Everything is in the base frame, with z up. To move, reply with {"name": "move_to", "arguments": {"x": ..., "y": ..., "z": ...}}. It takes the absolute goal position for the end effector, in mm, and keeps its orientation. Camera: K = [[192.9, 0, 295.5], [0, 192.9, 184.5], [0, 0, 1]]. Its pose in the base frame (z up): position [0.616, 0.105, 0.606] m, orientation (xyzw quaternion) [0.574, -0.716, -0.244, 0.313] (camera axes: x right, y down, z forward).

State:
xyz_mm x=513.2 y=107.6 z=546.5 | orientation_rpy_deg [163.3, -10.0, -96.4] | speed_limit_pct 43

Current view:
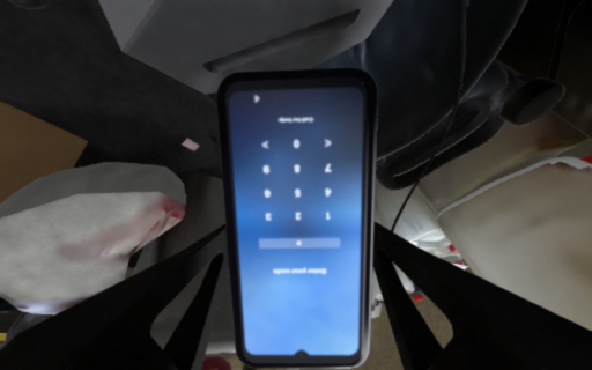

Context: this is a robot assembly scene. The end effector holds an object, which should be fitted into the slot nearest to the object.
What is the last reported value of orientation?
[163.3, -10.0, -96.4]
